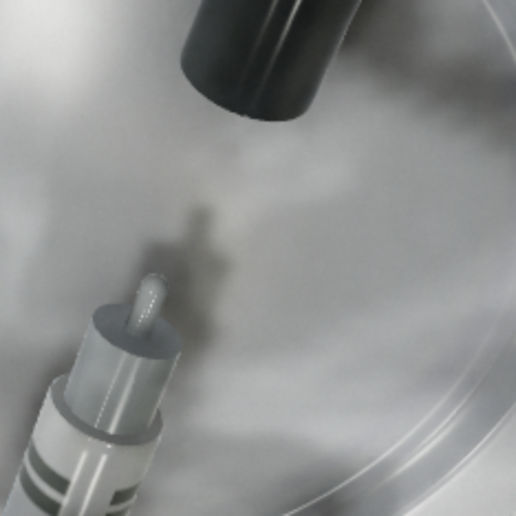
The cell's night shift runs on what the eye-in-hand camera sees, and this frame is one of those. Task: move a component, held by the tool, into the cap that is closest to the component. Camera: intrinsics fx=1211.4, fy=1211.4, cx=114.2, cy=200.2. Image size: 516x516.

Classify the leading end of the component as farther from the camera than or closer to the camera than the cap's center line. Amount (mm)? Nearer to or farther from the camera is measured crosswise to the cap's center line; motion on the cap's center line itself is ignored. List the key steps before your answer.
Leading end at (159,275), cap at (246,77)
Gap along the axis ≈ 25.6 mm
Pushed straight in, it lands at (233,103)
Its miss has a component of 29.2 px closer to the camera
Scale that way ≈ 5.06 px/mm
Offset = 29.2 / 5.06 = 5.8 mm
Answer: 5.8 mm closer

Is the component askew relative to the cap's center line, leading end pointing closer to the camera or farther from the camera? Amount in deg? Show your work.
Leading end at (159,275)
30 mm back along its center line: (80,474)
If it were straight, that would be at (91,433)
The difference has a component of 46.2 px closer to the camera
At about 6.08 px/mm, that's 46.2 / 6.08 = 7.6 mm
Its tail end leans asin(7.6 / 30) = 15° that way, so its leading end points farther from the camera
Answer: 15° farther

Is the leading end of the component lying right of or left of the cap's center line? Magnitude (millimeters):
0.2 mm left
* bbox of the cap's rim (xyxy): [182, 36, 310, 120]
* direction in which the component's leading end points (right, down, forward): [0.31, -0.86, -0.41]
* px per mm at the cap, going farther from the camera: 4.9
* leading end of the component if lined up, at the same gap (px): (172,247)
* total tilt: 15°
